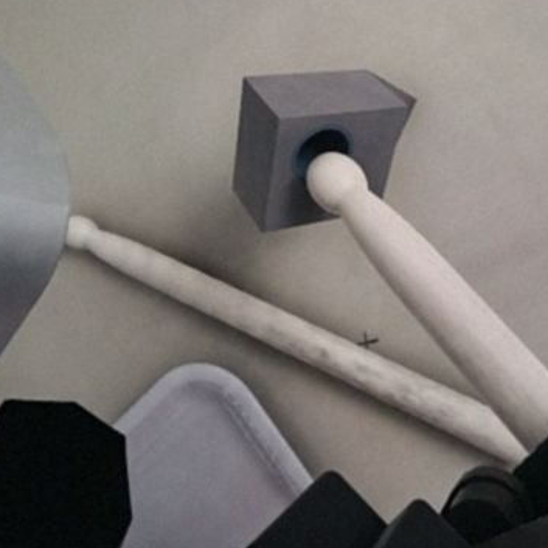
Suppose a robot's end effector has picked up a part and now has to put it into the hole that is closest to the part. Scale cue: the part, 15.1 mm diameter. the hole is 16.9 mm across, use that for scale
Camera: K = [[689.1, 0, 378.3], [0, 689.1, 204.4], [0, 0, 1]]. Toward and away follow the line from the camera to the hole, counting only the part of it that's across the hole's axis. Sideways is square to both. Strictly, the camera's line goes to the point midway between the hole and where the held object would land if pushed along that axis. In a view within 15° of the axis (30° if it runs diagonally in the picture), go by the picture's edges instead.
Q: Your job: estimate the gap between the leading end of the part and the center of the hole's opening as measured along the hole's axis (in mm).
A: 2.9

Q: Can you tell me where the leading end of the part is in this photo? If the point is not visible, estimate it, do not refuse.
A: [318, 162]

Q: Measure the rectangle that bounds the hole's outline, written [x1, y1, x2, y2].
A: [295, 129, 348, 180]

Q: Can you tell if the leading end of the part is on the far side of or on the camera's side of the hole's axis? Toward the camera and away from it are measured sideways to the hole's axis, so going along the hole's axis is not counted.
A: Camera's side

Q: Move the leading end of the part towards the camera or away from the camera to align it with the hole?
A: Away

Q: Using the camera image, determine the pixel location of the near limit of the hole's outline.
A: [308, 138]

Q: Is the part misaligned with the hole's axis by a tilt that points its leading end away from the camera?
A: No

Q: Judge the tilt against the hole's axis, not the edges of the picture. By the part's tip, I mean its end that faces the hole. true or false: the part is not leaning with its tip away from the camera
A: true

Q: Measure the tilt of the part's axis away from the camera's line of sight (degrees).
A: 51

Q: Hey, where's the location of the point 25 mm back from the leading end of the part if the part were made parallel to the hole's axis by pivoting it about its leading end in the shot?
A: [362, 213]

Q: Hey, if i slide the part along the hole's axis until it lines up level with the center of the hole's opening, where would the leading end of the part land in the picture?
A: [313, 156]

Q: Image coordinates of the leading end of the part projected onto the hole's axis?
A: [327, 160]

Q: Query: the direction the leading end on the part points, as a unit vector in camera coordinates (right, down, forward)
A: [-0.57, -0.62, 0.54]
